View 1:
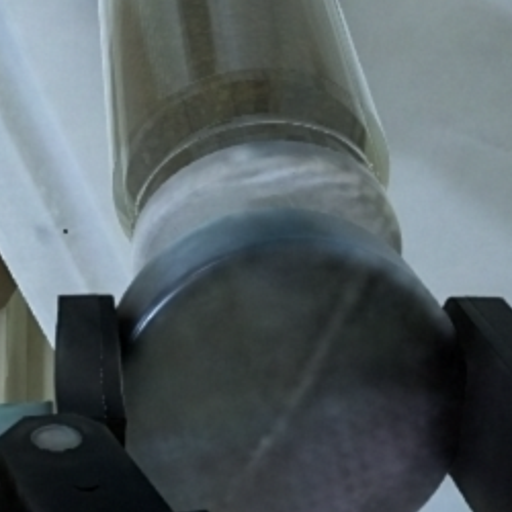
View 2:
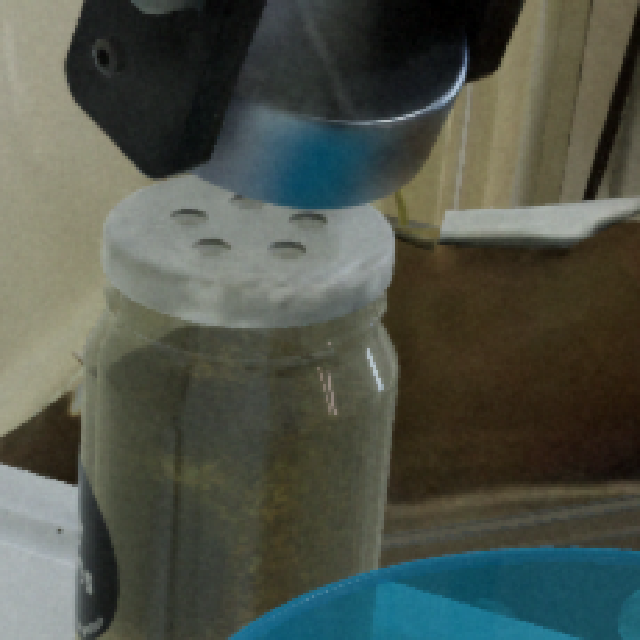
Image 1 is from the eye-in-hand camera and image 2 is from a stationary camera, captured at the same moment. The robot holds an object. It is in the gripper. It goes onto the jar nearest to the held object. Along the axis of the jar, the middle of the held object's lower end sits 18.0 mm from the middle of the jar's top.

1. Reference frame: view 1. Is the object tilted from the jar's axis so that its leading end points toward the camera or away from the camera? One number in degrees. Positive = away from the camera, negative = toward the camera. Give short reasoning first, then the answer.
If it were straight, the object would be seen about 47° from end-on
It's seen about 26° from end-on
Its rear end leans 47 - 26 = 21° toward the camera, so its leading end points away from the camera
Final answer: 21

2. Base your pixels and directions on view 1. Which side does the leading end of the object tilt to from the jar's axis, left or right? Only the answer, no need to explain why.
Left
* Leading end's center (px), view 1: (269, 366)
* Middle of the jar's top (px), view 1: (267, 271)
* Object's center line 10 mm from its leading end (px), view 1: (283, 400)
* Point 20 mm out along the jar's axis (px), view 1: (288, 374)
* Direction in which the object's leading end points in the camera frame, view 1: [-0.03, -0.31, 0.95]
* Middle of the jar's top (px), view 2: (249, 226)
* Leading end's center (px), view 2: (266, 92)
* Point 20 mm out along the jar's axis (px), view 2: (258, 83)
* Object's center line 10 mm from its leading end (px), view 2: (291, 32)
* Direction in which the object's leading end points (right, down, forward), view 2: [-0.21, 0.63, 0.75]
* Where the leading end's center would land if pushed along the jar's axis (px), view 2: (257, 221)
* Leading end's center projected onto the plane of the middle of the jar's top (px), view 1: (252, 274)
